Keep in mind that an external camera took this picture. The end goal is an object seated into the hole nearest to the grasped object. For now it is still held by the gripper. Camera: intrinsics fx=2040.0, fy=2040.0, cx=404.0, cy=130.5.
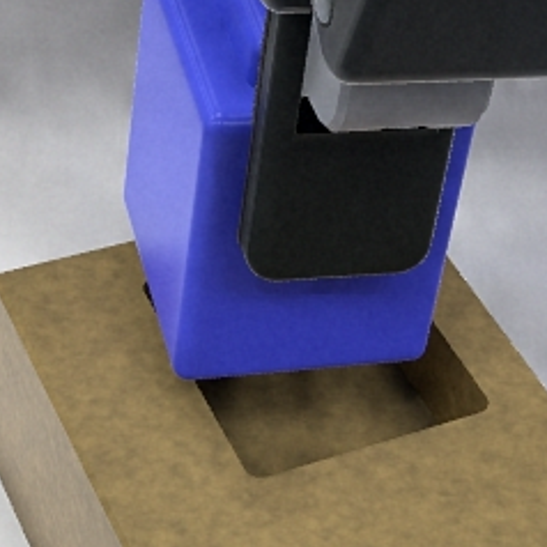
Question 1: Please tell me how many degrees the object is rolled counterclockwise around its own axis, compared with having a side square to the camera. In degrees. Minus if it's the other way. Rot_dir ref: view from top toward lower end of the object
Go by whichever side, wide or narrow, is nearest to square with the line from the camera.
19.6

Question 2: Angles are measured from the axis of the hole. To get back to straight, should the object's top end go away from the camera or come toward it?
Toward

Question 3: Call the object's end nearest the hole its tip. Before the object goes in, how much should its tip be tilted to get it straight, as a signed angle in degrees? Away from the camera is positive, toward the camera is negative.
+2.0°

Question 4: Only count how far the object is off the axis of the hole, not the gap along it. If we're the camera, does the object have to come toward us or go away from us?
toward us

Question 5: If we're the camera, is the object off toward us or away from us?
away from us

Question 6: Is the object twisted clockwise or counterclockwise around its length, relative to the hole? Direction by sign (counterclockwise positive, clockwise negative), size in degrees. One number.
-10.2

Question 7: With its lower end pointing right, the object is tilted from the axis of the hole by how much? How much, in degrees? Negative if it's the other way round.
-3.2
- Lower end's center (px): (268, 279)
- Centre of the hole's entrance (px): (312, 343)
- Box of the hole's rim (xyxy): [138, 224, 494, 481]
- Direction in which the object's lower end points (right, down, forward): [-0.16, 0.80, 0.58]
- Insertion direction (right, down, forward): [-0.10, 0.78, 0.61]
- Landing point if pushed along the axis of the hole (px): (266, 297)
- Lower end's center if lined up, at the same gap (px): (314, 325)
